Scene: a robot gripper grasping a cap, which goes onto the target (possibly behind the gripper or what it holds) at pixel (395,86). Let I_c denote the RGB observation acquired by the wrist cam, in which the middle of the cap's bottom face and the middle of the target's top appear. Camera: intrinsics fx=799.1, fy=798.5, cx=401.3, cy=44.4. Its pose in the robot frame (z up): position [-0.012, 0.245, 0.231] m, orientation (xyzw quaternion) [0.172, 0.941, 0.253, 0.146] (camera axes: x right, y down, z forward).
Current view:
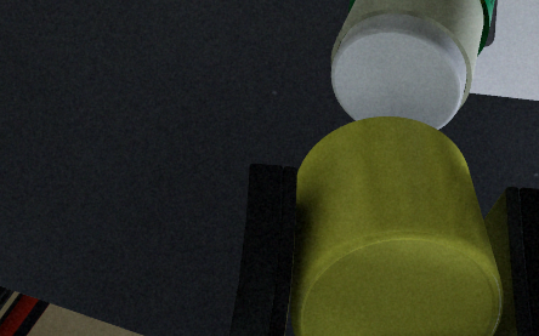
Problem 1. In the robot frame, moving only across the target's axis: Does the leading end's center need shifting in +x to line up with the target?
No
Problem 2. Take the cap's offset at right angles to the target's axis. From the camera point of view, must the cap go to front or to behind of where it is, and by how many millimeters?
To front, 9.2 mm
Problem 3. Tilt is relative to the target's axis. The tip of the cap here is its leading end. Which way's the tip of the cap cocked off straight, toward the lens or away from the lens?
Away
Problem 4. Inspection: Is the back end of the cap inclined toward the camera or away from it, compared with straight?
The back end is inclined 11° toward the camera.
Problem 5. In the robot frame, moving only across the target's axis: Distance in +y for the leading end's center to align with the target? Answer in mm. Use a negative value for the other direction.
-9.5
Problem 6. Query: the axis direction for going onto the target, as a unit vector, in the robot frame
[0.00, 0.00, -1.00]
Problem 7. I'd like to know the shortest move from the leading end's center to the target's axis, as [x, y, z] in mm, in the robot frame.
[-2.8, -9.5, 0.0]
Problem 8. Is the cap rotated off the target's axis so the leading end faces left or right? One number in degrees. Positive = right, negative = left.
-14
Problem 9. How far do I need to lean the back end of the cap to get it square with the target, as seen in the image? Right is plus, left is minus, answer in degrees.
-14°
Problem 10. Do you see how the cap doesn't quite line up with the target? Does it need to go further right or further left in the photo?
It needs to go further left.
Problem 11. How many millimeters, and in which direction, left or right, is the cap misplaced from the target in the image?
3.7 mm, right
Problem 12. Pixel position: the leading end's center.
(383, 191)
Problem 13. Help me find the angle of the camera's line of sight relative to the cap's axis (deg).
36
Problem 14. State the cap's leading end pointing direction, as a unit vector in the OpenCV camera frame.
[-0.10, -0.43, 0.90]
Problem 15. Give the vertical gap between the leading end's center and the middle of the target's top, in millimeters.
17.3
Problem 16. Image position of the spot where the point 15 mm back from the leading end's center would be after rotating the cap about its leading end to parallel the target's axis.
(363, 257)
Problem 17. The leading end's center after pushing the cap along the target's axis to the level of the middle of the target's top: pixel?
(402, 129)
